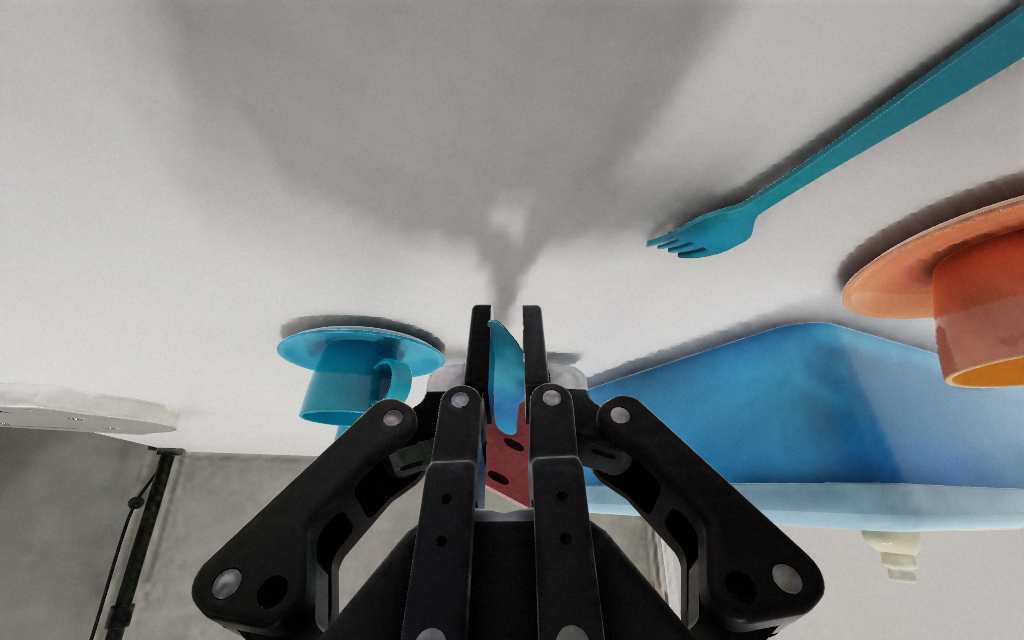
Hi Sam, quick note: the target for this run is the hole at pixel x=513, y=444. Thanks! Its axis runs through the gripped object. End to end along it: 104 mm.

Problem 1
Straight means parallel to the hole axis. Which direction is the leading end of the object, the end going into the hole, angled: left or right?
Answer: right
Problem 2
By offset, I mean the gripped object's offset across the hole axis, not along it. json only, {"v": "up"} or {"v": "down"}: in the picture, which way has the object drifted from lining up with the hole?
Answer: {"v": "up"}
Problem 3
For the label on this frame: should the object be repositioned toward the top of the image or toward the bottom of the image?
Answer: Bottom
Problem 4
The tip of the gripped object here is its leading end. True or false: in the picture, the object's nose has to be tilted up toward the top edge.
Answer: True
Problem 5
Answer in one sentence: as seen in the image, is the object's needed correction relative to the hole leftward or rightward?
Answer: Its needed correction is rightward.
